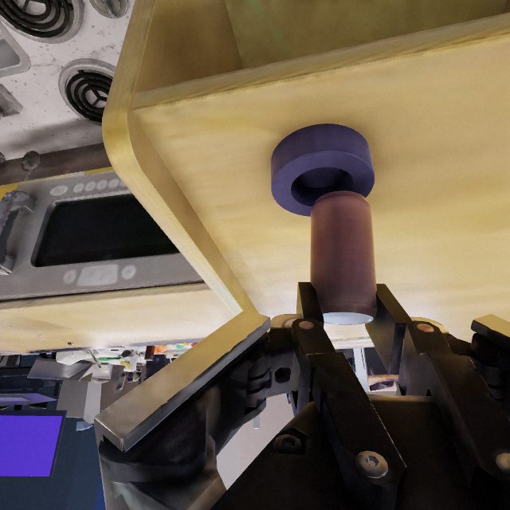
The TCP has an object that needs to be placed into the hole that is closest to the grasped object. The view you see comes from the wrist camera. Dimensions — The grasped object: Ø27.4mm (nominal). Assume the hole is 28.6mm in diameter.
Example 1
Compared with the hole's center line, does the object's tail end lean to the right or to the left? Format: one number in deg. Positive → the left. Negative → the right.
4.8

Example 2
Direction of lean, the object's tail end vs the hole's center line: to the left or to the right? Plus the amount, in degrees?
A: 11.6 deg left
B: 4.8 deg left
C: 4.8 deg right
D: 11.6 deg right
B

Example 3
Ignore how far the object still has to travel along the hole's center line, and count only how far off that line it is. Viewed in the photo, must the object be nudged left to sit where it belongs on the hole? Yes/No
Yes

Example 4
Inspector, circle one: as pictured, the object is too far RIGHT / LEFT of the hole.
Right

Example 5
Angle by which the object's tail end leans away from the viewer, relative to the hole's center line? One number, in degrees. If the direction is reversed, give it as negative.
5.3

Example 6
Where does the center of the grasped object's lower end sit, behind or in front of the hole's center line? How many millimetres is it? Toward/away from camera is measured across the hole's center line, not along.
Behind, 8.5 mm

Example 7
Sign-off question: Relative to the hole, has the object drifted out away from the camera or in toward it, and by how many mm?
Out away from the camera, 8.5 mm
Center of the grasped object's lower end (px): [340, 204]
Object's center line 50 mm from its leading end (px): [343, 309]
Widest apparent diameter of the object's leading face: 55 px
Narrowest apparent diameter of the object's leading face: 27 px
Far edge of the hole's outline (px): [324, 206]
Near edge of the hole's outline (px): [319, 167]
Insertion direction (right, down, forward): [0.00, -0.88, 0.48]
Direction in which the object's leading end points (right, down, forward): [0.06, -0.92, 0.38]
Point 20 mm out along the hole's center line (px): [325, 225]
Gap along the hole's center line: 4.2 mm
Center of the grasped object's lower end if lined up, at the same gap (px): [322, 195]
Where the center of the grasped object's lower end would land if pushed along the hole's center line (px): [339, 197]
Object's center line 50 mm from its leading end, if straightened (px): [353, 305]
